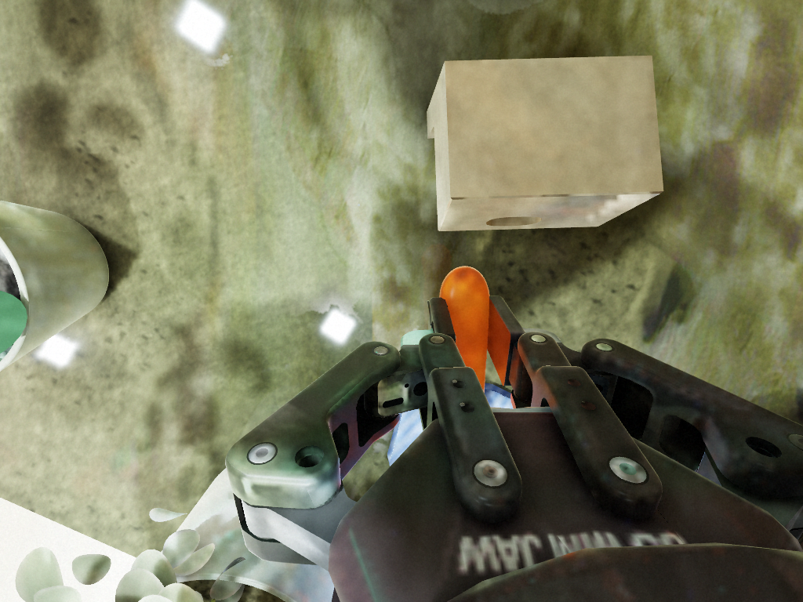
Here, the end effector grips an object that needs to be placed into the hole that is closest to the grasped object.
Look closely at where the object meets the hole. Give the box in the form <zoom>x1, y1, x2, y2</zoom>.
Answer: <zoom>360, 140, 630, 410</zoom>
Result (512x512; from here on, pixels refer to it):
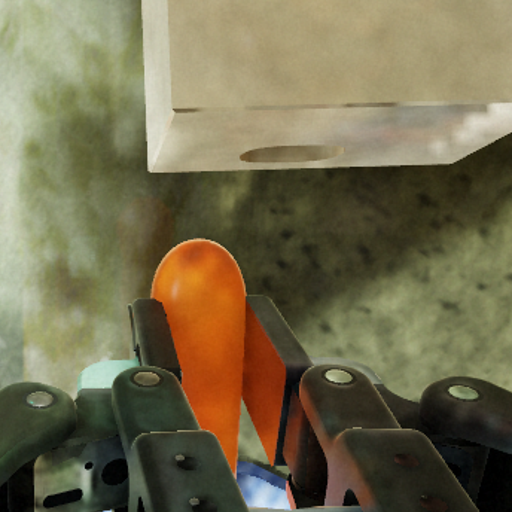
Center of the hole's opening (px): [291, 154]
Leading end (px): [197, 238]
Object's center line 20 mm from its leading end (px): [200, 326]
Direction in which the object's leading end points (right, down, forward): [-0.04, -1.00, -0.01]
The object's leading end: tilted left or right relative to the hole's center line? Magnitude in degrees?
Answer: 1 degree right
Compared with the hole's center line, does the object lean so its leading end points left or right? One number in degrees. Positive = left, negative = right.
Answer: -1
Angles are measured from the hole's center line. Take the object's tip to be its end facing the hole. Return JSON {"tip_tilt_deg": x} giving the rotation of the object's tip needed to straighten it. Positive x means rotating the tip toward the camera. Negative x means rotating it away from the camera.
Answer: {"tip_tilt_deg": -5}
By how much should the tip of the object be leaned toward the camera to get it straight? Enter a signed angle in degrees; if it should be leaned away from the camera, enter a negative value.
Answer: -5°
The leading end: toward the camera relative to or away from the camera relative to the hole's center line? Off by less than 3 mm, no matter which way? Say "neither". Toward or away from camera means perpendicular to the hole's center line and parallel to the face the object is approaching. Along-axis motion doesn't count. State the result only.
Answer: Away
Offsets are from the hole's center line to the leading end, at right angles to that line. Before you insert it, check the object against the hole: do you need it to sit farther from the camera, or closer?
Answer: Closer
